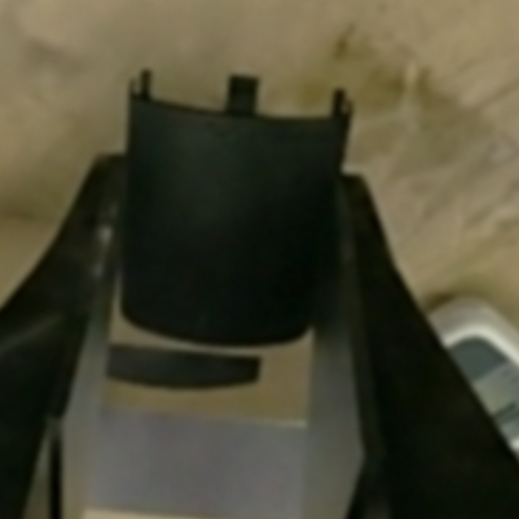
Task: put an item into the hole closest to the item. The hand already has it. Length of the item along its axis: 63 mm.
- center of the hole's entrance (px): (164, 368)
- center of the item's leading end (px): (212, 336)
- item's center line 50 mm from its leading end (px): (237, 134)
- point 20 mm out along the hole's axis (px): (167, 303)
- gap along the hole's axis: 20 mm
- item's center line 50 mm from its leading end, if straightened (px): (231, 131)
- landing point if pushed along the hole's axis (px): (206, 402)
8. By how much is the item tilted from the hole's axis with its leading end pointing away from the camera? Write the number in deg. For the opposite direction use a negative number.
+1
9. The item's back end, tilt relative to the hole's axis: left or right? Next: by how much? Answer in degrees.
right, 1°
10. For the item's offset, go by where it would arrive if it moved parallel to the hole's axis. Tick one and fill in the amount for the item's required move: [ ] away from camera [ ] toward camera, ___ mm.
Away from camera, 9 mm
